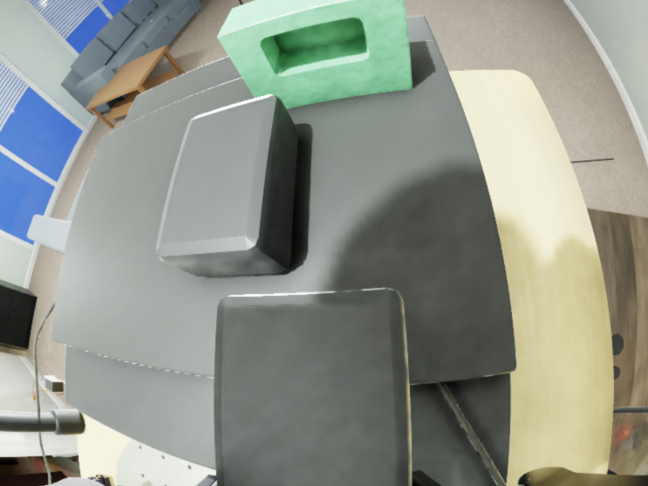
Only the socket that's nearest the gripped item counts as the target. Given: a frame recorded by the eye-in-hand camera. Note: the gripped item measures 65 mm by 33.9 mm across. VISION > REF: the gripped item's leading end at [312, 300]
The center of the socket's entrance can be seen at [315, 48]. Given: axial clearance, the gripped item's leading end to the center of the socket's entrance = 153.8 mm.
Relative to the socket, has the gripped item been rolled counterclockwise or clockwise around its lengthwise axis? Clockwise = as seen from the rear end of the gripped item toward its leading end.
clockwise
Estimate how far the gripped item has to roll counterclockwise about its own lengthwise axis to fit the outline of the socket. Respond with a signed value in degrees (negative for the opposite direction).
+6
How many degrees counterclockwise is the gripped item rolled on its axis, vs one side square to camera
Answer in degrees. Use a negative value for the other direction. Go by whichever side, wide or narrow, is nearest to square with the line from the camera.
+12
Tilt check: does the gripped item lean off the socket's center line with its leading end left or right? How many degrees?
left, 1°
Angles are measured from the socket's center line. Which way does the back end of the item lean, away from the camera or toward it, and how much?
Toward the camera, 3 degrees.
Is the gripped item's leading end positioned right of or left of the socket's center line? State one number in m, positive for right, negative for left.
+0.0038
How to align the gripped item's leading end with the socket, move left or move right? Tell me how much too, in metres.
left, 0.0038 m
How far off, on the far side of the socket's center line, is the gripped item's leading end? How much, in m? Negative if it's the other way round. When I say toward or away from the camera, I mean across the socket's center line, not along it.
+0.0003
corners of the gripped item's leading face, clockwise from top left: [218, 292], [398, 283], [393, 303], [251, 309]
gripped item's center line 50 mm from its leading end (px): [314, 433]
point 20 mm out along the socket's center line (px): [313, 65]
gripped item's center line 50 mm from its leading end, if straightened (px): [311, 432]
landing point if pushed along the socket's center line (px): [320, 48]
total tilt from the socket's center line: 3°
